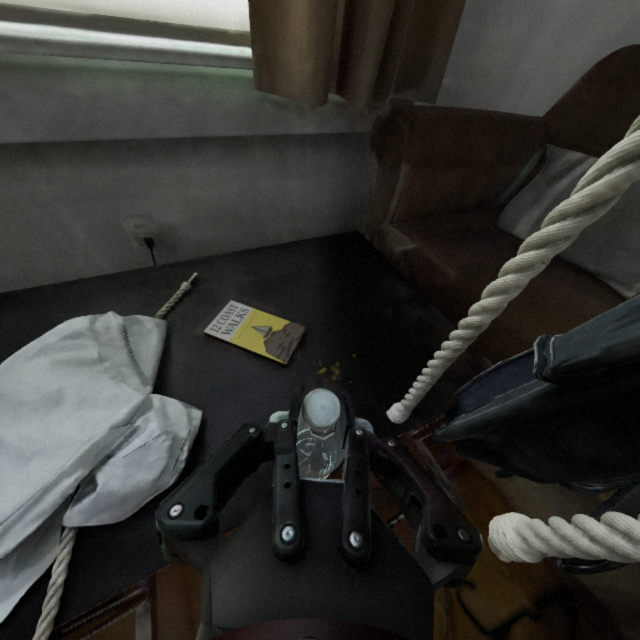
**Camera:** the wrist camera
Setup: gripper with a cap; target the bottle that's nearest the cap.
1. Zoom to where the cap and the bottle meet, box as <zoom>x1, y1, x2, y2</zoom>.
<zoom>270, 350, 370, 450</zoom>
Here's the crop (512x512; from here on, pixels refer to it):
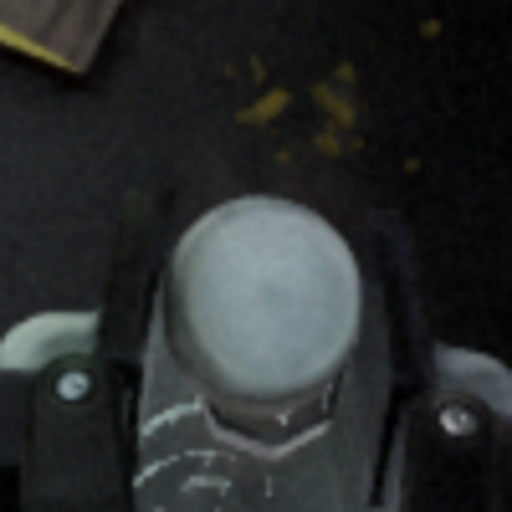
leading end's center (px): (258, 313)
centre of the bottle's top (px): (269, 360)
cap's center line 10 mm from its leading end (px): (262, 296)
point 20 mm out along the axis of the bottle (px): (284, 319)
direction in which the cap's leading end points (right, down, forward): [-0.06, 0.58, 0.81]
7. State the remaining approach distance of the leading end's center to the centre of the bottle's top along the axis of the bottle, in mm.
Can't tell exactly from this far: roughly 0 to 11 mm. A closer look would settle it.
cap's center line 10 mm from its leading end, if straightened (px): (265, 291)
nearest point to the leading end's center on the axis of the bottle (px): (271, 355)
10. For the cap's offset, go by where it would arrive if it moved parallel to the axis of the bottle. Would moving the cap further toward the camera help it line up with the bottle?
Yes
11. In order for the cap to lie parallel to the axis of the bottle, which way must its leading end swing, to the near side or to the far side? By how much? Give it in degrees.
4 degrees to the near side
